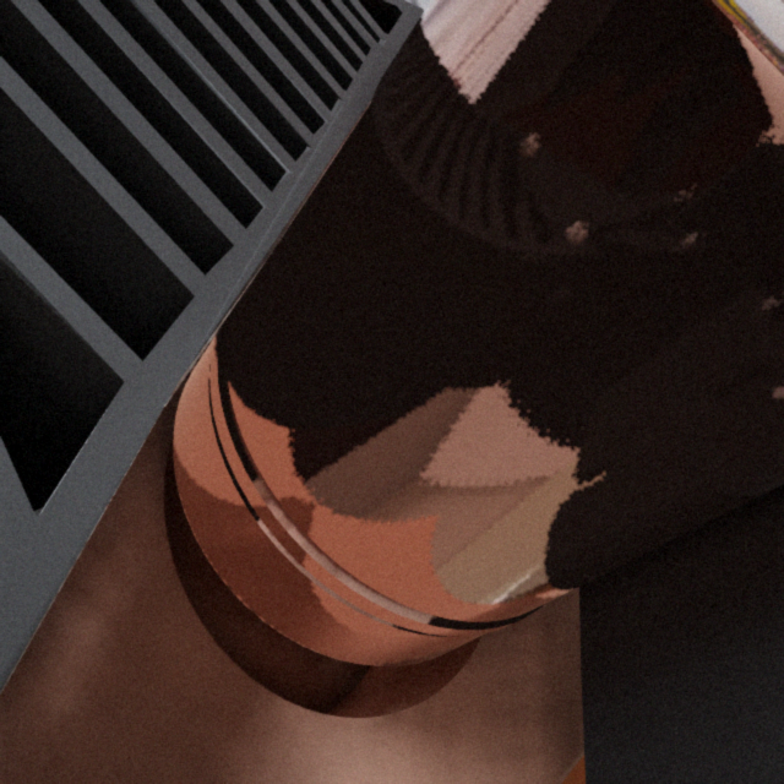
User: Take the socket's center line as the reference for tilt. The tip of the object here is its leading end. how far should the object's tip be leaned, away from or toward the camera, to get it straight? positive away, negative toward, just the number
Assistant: +4°

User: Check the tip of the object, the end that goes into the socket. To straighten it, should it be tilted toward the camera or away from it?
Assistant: Away from it

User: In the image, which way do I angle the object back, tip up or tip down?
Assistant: Tip up

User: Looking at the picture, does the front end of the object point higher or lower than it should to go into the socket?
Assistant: lower

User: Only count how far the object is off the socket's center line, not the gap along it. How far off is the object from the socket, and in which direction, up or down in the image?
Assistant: 3 mm up

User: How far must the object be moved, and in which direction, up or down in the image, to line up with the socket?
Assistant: 3 mm down

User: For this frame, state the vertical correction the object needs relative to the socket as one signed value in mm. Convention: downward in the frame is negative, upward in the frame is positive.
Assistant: -3 mm
